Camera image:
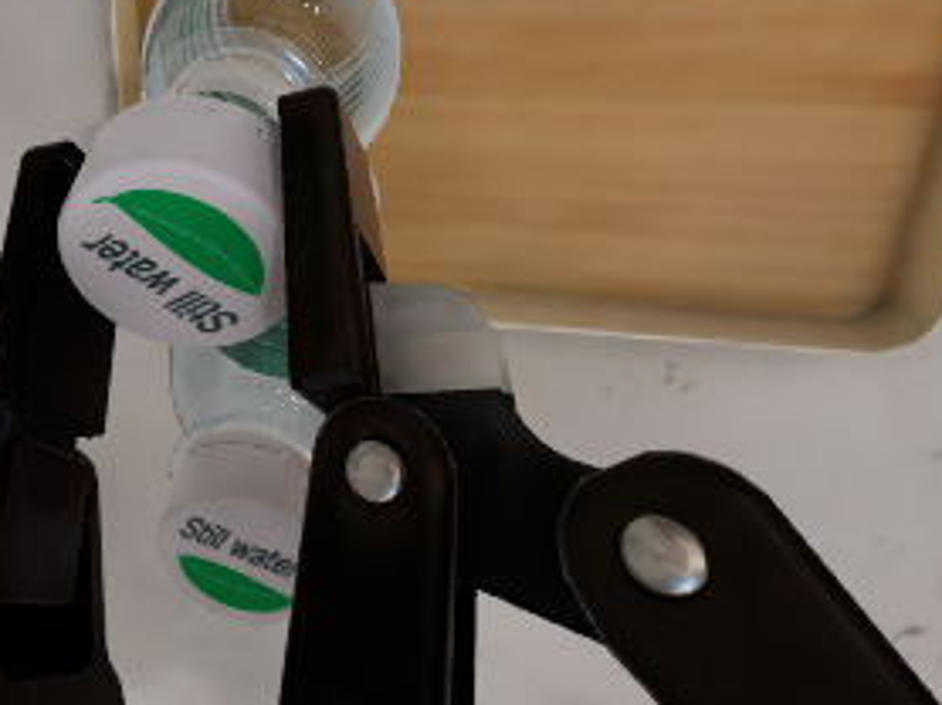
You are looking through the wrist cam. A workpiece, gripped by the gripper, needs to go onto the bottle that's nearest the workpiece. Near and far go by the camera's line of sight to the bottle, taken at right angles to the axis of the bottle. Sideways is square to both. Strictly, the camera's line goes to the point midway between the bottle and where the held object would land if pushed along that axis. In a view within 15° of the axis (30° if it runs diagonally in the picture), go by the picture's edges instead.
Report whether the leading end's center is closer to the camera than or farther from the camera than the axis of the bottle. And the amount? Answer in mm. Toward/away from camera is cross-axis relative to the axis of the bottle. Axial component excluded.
4 mm farther
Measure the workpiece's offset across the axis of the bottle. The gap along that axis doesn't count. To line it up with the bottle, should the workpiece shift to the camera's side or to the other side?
the camera's side
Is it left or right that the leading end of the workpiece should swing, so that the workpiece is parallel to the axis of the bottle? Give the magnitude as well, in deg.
7° right
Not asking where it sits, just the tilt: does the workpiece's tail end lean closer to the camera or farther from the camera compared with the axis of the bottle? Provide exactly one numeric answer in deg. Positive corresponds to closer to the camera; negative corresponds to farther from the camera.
-12
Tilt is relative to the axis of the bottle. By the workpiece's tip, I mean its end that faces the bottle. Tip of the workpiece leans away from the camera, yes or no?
No
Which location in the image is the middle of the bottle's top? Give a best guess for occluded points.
[216, 162]
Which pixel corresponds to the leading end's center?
[196, 192]
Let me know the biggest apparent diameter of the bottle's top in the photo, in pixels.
171
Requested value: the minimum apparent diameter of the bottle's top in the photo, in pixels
156
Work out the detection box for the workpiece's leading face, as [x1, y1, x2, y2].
[88, 93, 310, 276]
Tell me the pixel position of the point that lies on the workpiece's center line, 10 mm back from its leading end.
[181, 238]
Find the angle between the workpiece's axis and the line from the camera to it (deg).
39
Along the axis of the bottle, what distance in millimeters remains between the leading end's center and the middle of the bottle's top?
4 mm
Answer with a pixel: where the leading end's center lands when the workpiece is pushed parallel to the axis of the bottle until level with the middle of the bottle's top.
[202, 181]
